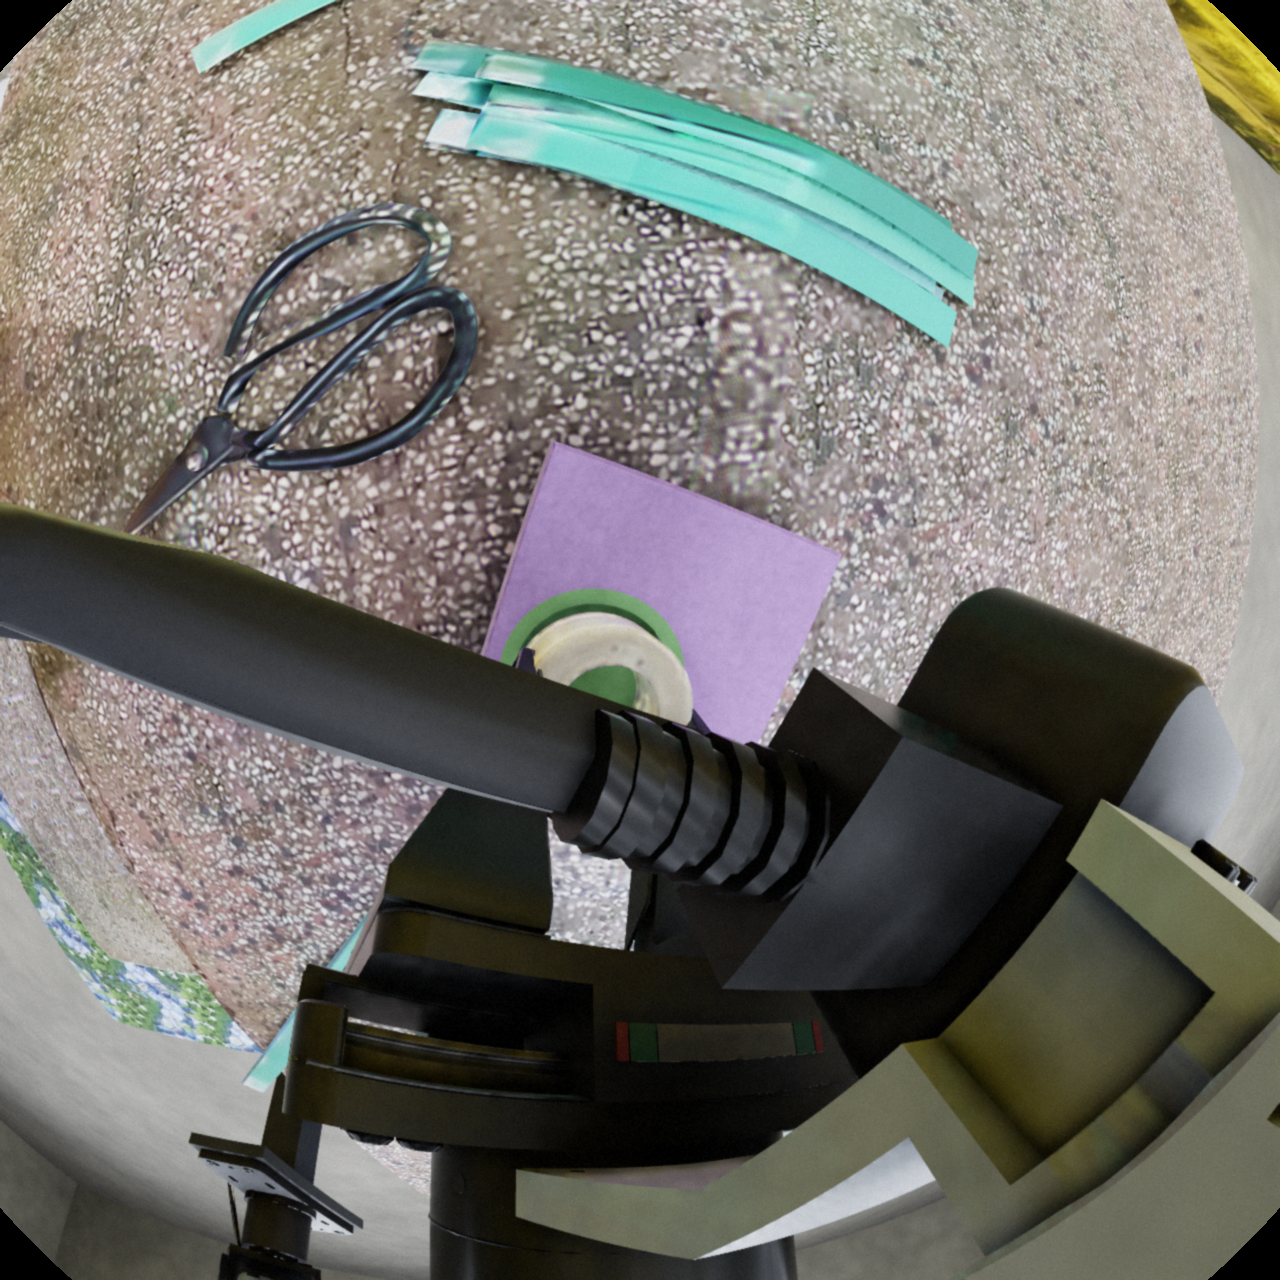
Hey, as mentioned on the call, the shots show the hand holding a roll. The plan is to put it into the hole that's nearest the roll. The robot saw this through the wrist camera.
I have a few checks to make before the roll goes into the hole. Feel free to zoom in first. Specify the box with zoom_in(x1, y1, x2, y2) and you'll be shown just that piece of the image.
zoom_in(500, 560, 770, 830)
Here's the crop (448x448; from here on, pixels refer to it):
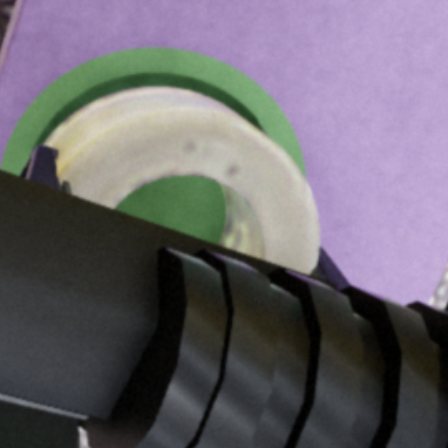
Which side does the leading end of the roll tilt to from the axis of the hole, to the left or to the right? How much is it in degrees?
Left, 8°
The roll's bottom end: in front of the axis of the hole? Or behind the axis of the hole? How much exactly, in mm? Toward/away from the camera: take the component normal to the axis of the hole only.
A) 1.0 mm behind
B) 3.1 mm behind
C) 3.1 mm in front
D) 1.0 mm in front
C
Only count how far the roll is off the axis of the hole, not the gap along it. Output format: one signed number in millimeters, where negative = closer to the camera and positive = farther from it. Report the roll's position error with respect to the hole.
-3.1
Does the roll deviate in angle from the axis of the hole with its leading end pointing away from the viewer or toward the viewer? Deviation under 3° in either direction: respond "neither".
neither
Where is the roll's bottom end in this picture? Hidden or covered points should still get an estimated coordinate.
(151, 216)
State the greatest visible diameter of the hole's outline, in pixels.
259 px
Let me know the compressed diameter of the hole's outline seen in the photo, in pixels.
239 px
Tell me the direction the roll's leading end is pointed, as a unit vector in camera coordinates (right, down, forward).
[-0.30, -0.25, 0.92]
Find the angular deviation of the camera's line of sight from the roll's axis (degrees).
24°
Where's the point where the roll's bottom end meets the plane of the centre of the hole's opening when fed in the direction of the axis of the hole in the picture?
(143, 183)
